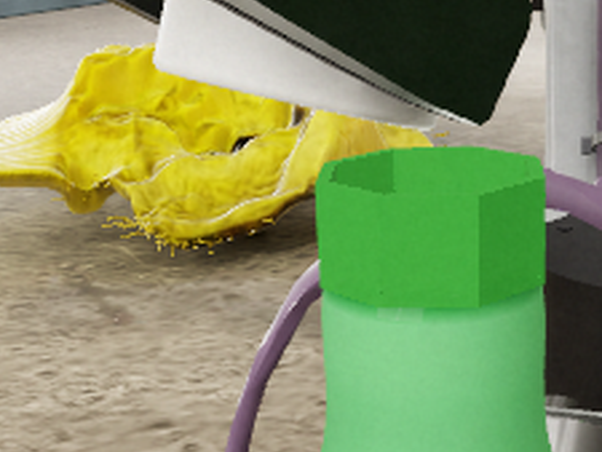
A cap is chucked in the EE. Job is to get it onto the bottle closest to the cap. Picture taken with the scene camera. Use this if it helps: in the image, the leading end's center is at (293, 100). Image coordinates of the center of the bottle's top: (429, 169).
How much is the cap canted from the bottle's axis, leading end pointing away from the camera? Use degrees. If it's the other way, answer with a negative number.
-8
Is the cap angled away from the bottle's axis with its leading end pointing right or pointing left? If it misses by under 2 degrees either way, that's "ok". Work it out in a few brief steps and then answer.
Leading end at (293, 100)
10 mm back along its center line: (314, 4)
If it were straight, that would be at (288, 2)
The difference has a component of 25.6 px right
At about 9.76 px/mm, that's 25.6 / 9.76 = 2.6 mm
Its rear end leans asin(2.6 / 10) = 15° that way, so its leading end points left
Answer: Left
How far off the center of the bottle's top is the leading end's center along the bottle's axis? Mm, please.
7.4 mm
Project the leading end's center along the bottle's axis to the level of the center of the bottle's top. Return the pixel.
(297, 169)
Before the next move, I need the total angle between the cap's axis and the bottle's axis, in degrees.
17
